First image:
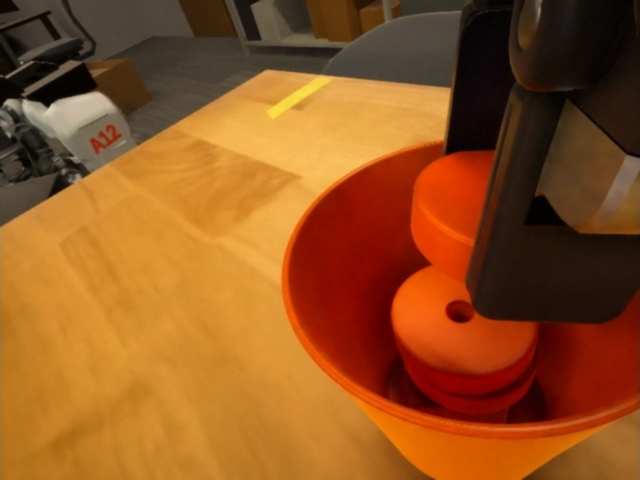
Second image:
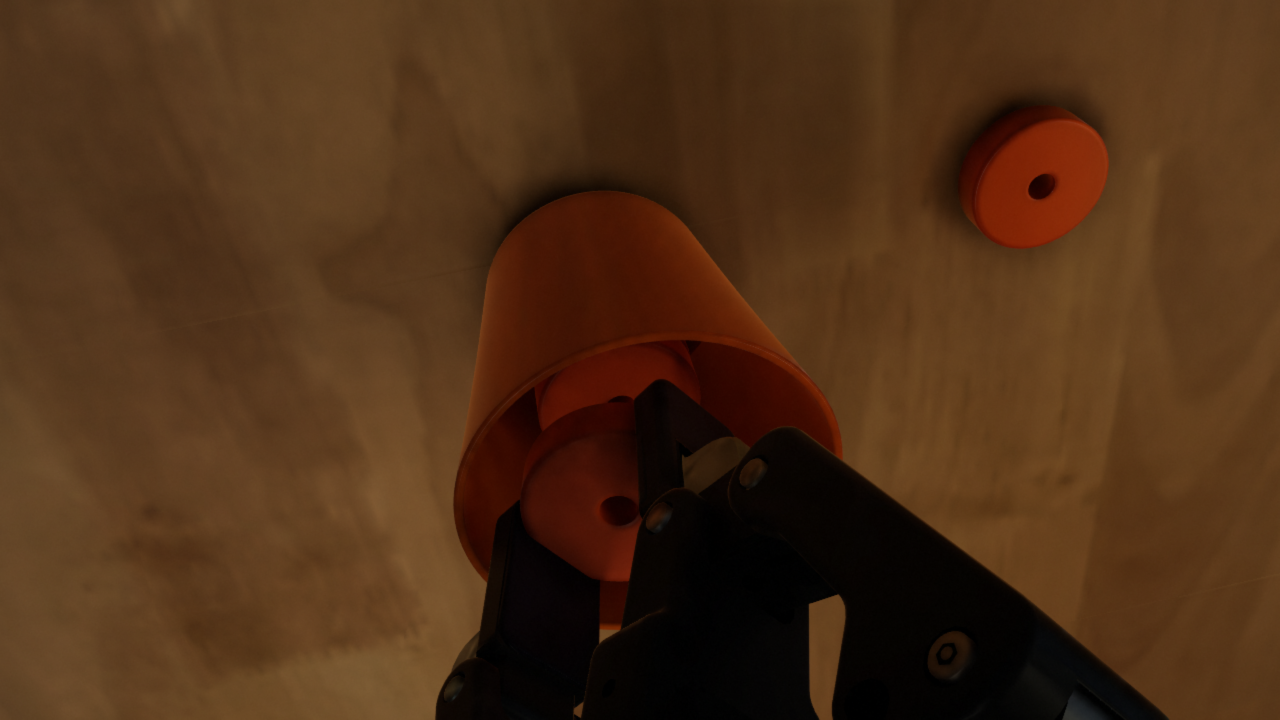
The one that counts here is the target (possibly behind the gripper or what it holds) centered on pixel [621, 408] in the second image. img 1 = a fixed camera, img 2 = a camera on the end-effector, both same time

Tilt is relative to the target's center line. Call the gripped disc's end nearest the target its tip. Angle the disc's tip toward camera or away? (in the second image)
toward
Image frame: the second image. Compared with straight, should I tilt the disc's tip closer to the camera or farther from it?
Closer to the camera.
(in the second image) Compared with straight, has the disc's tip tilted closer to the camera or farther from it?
Farther from the camera.
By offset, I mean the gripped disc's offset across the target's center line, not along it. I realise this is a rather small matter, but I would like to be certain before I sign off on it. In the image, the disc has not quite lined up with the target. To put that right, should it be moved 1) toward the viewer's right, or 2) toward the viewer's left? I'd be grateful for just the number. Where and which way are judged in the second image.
1
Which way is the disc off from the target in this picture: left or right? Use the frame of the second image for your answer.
left
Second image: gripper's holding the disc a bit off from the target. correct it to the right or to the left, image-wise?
to the right
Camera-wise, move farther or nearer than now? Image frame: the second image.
Farther
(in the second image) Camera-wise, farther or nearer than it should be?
Nearer
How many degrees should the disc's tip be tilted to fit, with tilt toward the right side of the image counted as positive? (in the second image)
-8°
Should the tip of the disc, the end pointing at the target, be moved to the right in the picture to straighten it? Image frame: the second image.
No
